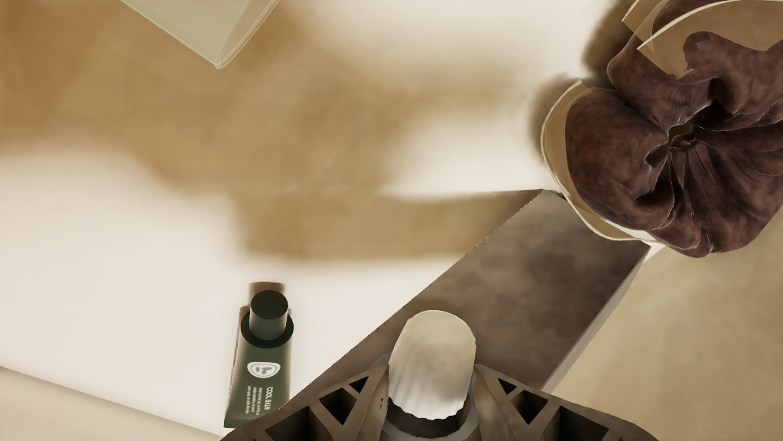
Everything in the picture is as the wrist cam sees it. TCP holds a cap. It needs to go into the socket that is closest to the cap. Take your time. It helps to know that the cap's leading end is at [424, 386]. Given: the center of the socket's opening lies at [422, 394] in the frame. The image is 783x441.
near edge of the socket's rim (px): [409, 434]
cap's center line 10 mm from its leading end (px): [437, 345]
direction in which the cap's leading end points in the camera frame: [-0.19, 0.84, 0.51]
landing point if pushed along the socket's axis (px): [421, 396]
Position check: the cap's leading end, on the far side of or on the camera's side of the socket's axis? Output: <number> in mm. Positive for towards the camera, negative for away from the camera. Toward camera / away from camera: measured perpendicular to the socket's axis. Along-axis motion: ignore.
0.5
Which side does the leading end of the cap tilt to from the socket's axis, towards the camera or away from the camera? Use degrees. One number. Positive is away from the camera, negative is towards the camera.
-6
